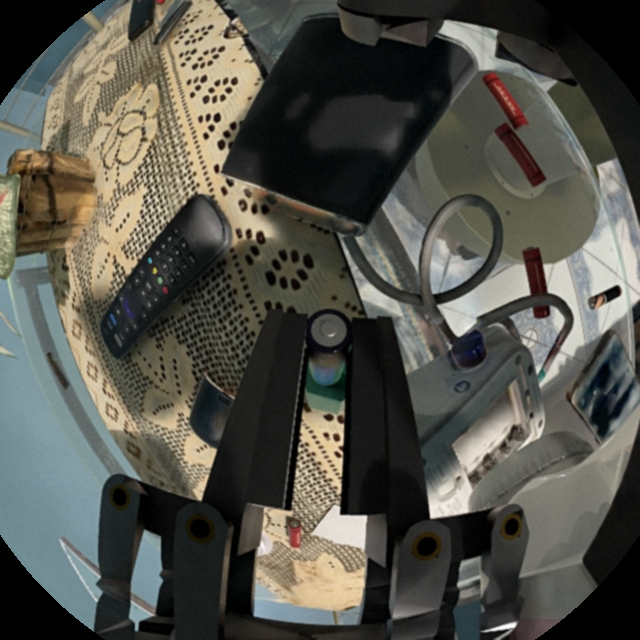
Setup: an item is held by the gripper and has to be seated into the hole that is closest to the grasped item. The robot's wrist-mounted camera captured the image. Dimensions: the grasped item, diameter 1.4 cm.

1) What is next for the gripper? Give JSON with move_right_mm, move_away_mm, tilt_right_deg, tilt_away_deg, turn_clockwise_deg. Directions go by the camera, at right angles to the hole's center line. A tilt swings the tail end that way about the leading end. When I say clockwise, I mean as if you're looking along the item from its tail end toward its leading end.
{"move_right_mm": 2.8, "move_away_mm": 2.0, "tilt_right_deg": 0, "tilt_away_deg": 7, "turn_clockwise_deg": 0}

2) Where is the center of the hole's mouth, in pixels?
[332, 368]

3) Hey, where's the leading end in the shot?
[326, 371]

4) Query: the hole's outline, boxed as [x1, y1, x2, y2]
[312, 350, 352, 387]

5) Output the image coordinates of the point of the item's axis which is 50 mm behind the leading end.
[328, 328]

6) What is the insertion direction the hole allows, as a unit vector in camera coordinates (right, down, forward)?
[0.00, 0.52, 0.85]

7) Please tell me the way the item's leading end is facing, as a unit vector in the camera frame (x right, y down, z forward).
[0.01, 0.42, 0.91]

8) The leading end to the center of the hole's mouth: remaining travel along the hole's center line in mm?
1.3 mm

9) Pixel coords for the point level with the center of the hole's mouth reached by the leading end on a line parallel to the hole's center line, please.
[326, 372]

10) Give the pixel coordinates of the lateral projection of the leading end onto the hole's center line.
[332, 367]
